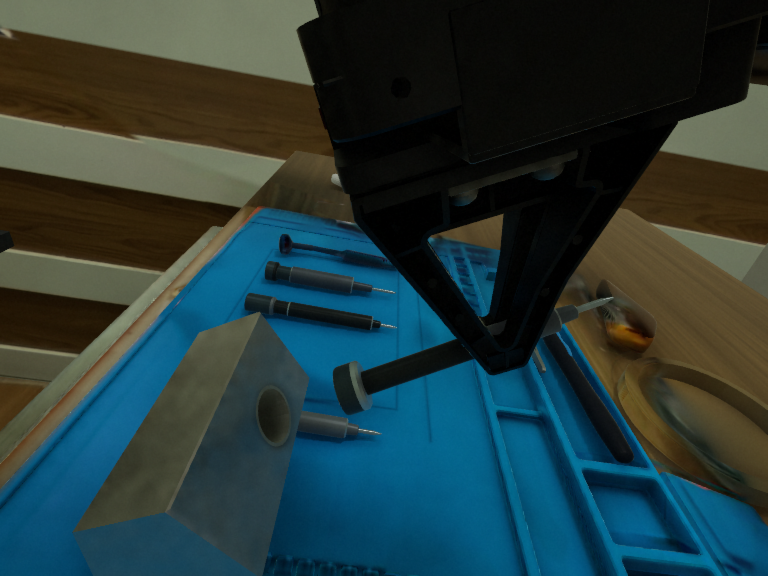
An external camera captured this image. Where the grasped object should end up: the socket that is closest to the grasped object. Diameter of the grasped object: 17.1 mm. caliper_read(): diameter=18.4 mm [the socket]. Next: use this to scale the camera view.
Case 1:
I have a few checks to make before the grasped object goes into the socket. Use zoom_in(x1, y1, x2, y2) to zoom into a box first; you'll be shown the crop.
zoom_in(220, 206, 590, 576)
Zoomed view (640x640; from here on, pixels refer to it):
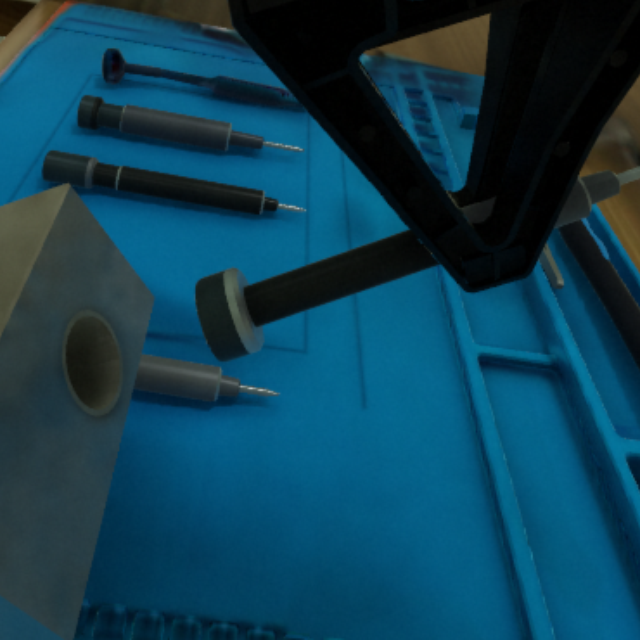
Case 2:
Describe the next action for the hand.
Swing the grasped object's tail end 4° toward the bottom of the picture and 10° nearer to the camera, pivoting on its leading end. Move the grasped object 1.7 mm toward the bottom of the picture and 4.7 mm nearer to the camera. Then slide it straight in.
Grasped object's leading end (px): (208, 321)
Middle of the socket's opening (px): (94, 361)
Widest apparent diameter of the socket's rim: 94 px
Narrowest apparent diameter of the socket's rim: 53 px
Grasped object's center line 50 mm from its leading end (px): (445, 239)
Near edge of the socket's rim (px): (67, 369)
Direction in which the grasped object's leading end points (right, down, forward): [-0.94, 0.34, 0.04]
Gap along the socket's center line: 24.2 mm
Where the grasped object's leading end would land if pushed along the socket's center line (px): (105, 349)
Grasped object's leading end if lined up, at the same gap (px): (201, 332)
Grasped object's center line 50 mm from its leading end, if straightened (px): (452, 254)
